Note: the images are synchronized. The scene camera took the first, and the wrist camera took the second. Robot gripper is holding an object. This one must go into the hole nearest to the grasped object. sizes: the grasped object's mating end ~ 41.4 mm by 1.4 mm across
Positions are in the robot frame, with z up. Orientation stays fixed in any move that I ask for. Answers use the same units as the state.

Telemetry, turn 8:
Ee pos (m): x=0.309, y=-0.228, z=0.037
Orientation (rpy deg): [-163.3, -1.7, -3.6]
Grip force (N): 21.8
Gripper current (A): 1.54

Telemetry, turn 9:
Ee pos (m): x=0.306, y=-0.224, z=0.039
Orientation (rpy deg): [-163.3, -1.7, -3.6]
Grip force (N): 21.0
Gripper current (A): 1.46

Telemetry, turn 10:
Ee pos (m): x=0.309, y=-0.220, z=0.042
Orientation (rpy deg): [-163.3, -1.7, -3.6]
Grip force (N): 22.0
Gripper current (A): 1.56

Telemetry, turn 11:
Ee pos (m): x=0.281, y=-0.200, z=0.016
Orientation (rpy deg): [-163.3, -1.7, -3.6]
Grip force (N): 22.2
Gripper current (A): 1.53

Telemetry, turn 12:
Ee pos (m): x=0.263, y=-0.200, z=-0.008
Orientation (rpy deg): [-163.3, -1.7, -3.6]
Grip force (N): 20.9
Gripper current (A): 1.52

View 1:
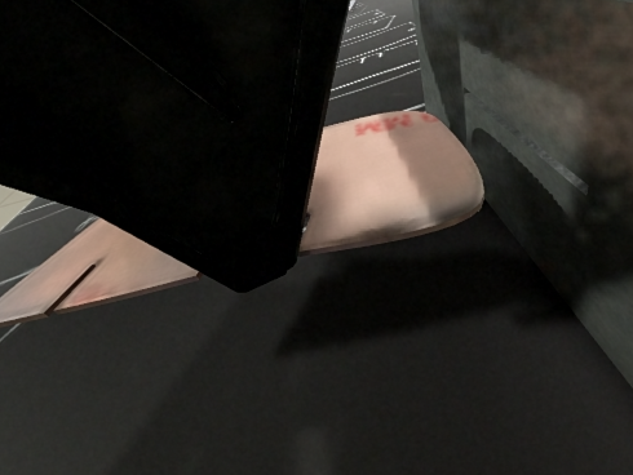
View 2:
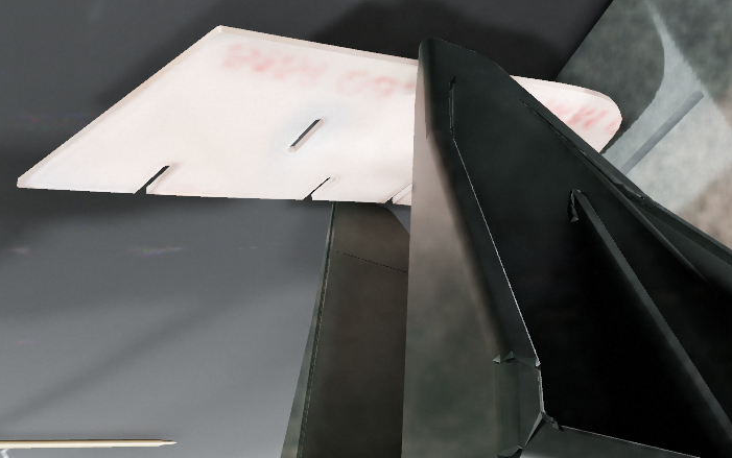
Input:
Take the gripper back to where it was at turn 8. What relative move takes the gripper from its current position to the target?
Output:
x=0.046, y=-0.028, z=0.045
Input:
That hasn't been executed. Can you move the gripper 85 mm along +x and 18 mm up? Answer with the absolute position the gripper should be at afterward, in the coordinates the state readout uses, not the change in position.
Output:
x=0.348, y=-0.200, z=0.010
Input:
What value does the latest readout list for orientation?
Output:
[-163.3, -1.7, -3.6]
